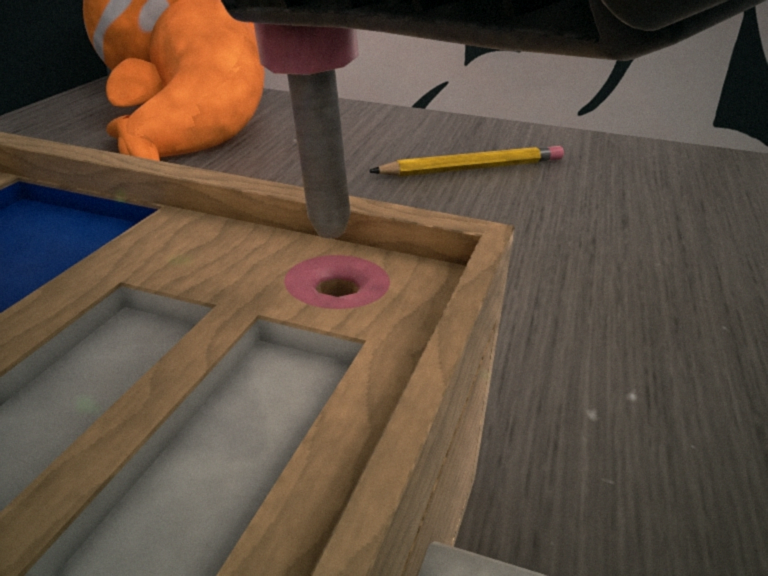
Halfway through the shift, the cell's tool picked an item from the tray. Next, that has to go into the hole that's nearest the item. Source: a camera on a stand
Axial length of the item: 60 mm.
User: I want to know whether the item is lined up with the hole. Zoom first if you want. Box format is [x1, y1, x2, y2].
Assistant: [180, 40, 500, 360]
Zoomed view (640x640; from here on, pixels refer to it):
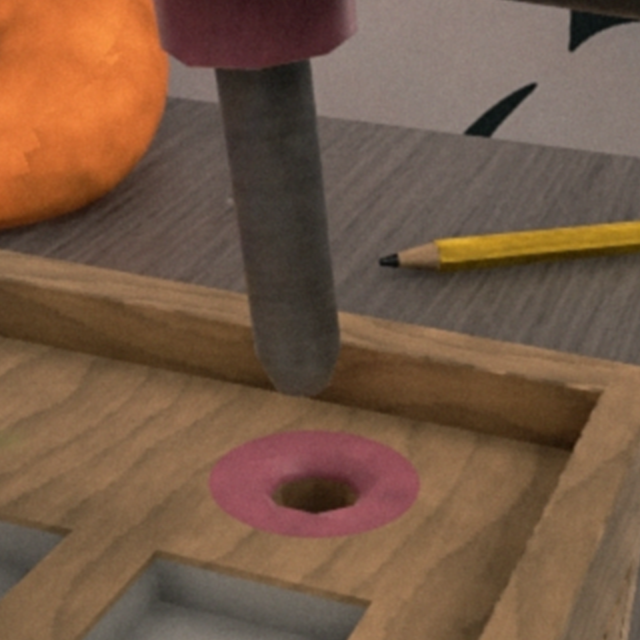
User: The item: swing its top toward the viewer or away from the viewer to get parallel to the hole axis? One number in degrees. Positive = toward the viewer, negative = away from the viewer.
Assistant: -1
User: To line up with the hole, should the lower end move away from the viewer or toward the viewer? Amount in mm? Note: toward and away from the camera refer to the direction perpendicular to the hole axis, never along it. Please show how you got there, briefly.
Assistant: Lower end at (303, 386), hole at (314, 480)
Gap along the axis ≈ 14.7 mm
Pushed straight in, it lands at (302, 517)
Its miss has a component of 37.2 px toward the viewer
Scale that way ≈ 5.09 px/mm
Offset = 37.2 / 5.09 = 7.3 mm
Answer: 7.3 mm away
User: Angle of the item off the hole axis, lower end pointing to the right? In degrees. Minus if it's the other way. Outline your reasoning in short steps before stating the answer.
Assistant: Lower end at (303, 386)
30 mm back along its center line: (262, 67)
If it were straight, that would be at (306, 64)
The difference has a component of 43.0 px to the left
At about 12.06 px/mm, that's 43.0 / 12.06 = 3.6 mm
Its top leans asin(3.6 / 30) = 7° that way, so its lower end points to the right
Answer: 7
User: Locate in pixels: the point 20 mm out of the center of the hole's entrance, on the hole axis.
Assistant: (317, 303)
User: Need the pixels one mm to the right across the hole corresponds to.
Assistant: 9.6
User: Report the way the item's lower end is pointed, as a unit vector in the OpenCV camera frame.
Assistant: [0.07, 0.84, 0.54]
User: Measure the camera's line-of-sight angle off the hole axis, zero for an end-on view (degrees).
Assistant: 59
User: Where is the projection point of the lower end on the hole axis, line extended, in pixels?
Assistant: (316, 353)
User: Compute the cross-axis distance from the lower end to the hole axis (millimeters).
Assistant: 7.4
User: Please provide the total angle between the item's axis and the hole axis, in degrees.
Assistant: 7
